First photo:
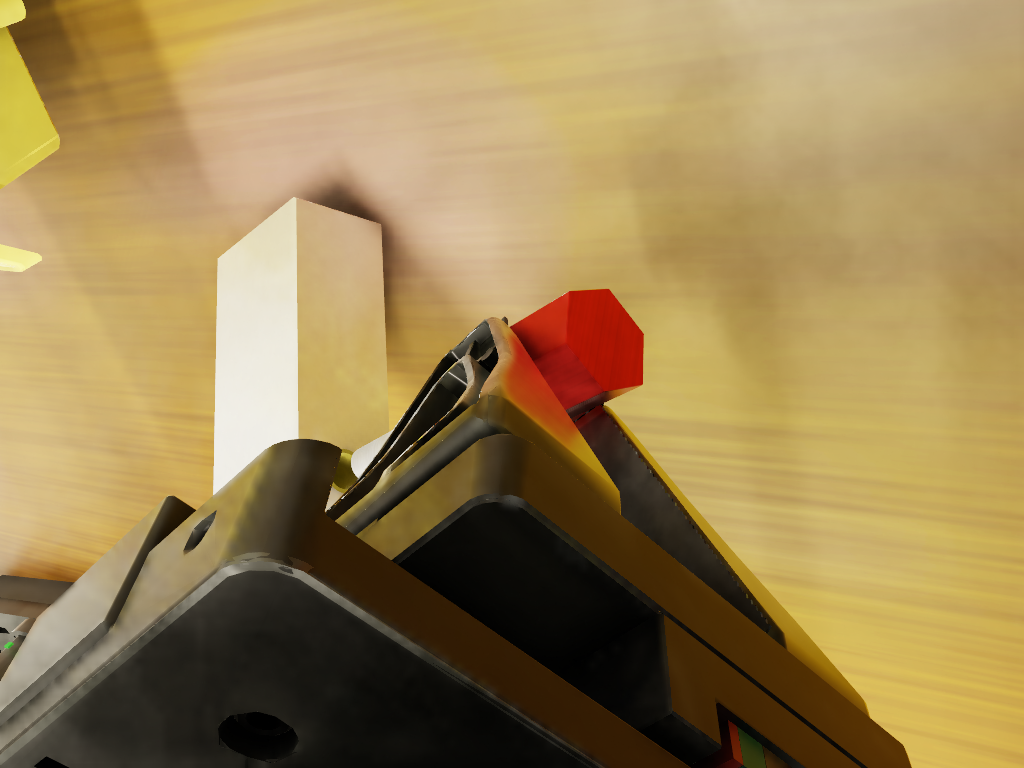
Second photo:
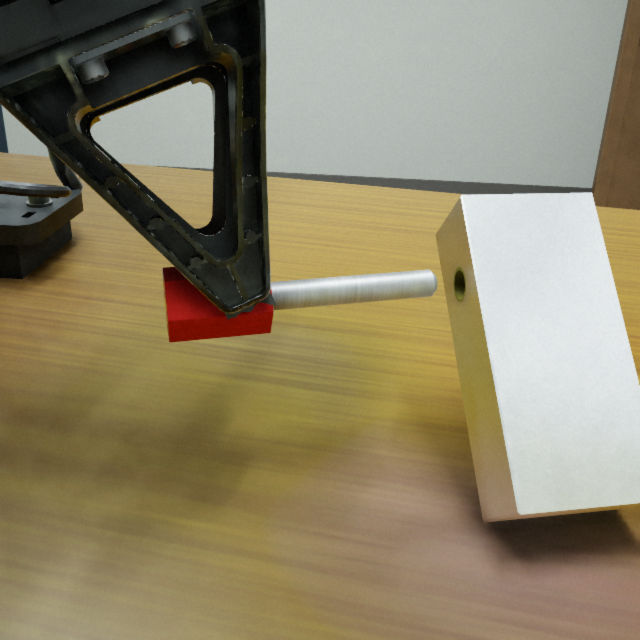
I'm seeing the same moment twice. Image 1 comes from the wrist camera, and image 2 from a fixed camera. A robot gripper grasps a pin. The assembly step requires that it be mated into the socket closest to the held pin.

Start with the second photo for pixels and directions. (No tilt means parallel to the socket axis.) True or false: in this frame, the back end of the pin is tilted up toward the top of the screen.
False
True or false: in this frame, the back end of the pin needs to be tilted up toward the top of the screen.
True
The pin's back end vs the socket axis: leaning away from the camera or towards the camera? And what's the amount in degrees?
Towards, 3°
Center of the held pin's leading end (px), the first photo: x=363, y=466
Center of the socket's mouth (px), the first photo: x=345, y=471
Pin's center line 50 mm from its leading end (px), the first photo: x=502, y=393
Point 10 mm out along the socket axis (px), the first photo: x=369, y=461
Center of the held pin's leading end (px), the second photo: x=434, y=282
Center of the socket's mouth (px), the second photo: x=459, y=284
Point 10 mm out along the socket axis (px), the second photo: x=427, y=285
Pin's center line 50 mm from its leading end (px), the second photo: x=267, y=296
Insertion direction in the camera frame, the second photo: [0.98, -0.05, 0.17]
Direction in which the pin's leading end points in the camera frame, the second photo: [0.97, -0.09, 0.22]
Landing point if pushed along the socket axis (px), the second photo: x=459, y=281
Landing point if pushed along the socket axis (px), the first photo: x=343, y=474
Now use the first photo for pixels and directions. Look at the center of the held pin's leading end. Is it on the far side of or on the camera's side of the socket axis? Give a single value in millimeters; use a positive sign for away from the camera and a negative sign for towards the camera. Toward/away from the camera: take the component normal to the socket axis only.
-0.6
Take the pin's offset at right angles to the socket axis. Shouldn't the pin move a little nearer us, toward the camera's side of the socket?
No
